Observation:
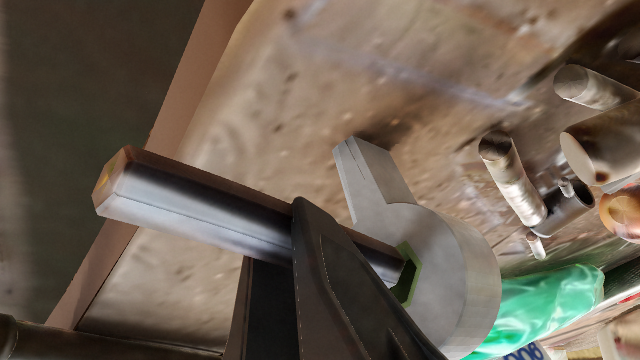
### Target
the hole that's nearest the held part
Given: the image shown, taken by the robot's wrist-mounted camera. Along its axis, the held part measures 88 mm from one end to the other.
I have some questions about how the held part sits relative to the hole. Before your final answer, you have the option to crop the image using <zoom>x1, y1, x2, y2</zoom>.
<zoom>260, 150, 470, 360</zoom>
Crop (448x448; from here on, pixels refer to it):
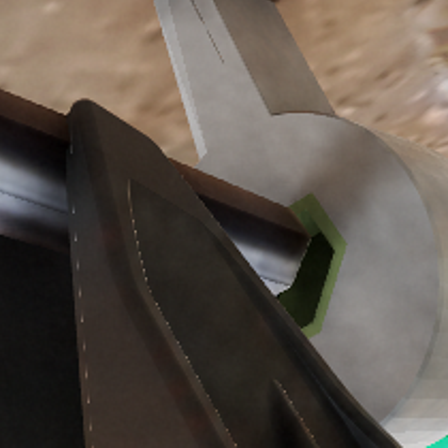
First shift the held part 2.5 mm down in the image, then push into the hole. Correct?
Not yet. Swing the held part's rear end 6° down in the image and 3° closer to the camera, pivoting on its leading end. Then make that move, and guide it straight in.
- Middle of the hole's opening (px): (283, 280)
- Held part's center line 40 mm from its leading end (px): (67, 190)
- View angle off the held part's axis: 38°
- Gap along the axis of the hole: 2.2 mm
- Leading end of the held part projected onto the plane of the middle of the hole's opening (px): (285, 262)
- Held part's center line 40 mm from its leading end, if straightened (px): (74, 228)
